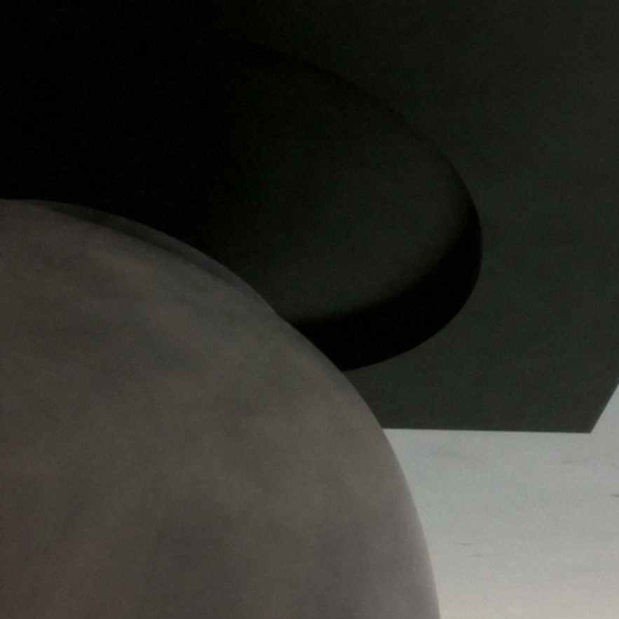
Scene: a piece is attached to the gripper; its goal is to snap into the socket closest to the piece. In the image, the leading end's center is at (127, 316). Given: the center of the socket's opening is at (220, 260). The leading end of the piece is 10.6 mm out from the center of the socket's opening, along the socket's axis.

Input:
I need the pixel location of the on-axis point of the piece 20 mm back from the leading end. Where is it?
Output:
(78, 433)
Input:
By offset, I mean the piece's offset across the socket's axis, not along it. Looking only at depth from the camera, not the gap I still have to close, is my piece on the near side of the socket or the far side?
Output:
It's on the far side.
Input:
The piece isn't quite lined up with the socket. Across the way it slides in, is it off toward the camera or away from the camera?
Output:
away
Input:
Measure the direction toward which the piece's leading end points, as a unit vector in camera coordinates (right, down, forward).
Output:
[0.19, -0.86, 0.47]
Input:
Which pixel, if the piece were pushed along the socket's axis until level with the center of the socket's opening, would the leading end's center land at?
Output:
(141, 262)
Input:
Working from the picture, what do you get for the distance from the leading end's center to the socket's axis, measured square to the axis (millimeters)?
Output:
13.4 mm
